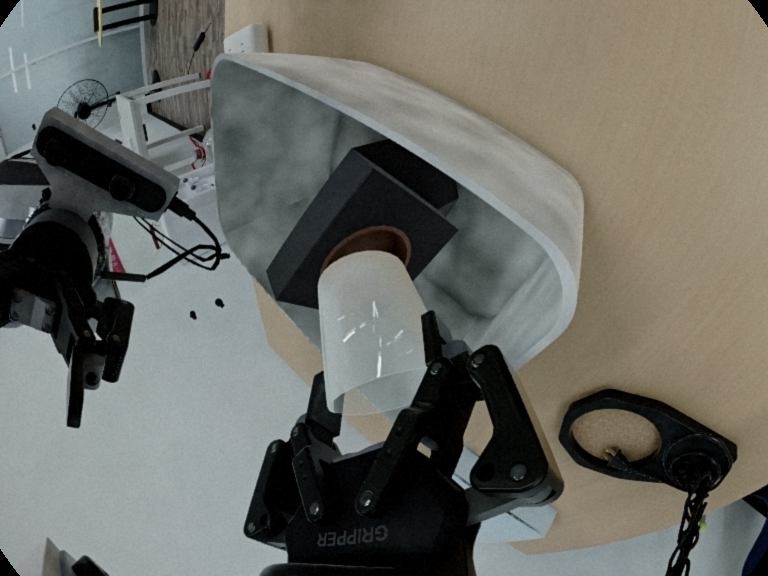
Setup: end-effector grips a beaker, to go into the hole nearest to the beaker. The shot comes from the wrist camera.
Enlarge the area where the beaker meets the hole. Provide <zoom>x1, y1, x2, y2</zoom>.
<zoom>230, 170, 510, 450</zoom>
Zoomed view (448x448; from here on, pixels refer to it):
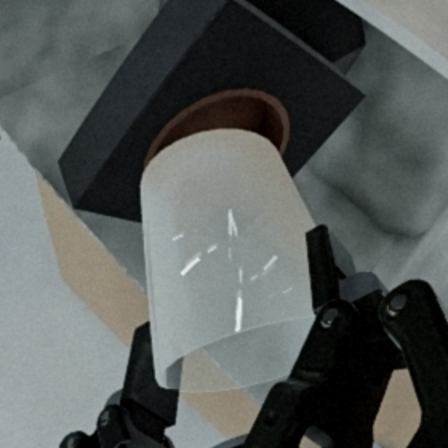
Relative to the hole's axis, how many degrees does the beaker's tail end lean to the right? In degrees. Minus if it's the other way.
-14
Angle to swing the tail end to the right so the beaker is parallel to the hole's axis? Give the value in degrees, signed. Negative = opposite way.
14
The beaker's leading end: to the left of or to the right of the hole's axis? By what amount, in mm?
Left, 7.9 mm
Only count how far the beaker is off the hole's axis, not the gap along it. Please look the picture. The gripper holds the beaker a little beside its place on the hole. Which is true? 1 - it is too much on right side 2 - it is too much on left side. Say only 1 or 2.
2
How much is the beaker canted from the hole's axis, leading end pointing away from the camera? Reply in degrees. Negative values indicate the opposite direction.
-1
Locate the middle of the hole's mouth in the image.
(219, 156)
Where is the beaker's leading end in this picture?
(211, 178)
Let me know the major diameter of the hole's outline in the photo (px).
148 px
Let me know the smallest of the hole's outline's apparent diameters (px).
95 px
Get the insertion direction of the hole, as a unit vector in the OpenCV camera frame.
[-0.46, -0.67, 0.58]
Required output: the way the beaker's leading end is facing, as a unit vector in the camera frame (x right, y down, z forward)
[-0.25, -0.79, 0.56]
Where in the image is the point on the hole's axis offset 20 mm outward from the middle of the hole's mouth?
(240, 187)
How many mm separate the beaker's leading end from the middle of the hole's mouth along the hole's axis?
9.2 mm
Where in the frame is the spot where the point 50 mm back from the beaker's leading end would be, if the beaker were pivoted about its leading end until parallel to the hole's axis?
(268, 268)
